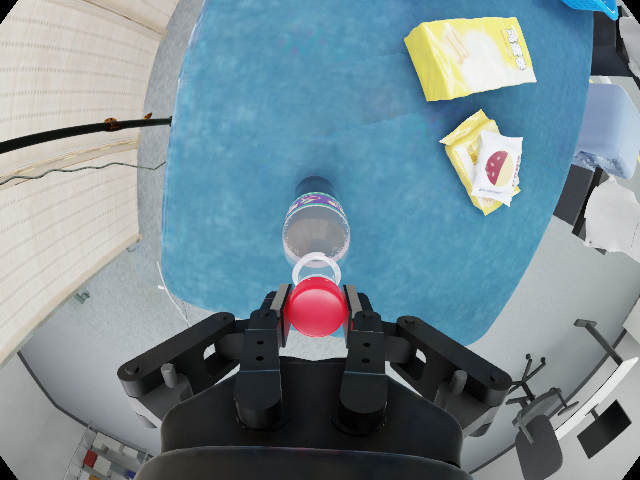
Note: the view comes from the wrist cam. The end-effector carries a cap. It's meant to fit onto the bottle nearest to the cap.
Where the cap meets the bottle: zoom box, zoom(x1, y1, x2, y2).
zoom(250, 260, 370, 380)
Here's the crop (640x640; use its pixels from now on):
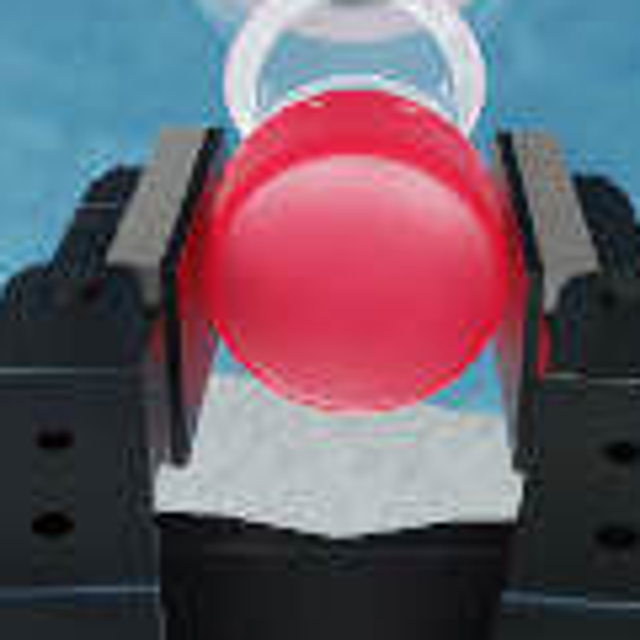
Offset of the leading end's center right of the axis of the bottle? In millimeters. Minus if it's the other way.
0
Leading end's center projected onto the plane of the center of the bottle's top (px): [355, 141]
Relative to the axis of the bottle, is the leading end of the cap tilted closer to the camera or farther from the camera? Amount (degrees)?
18 degrees farther
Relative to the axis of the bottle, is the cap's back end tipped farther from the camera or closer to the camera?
Closer
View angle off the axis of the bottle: 35 degrees
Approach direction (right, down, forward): [-0.02, -0.42, 0.91]
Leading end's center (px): [356, 225]
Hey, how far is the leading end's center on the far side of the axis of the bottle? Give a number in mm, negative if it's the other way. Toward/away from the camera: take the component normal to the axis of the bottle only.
-3
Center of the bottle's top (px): [356, 163]
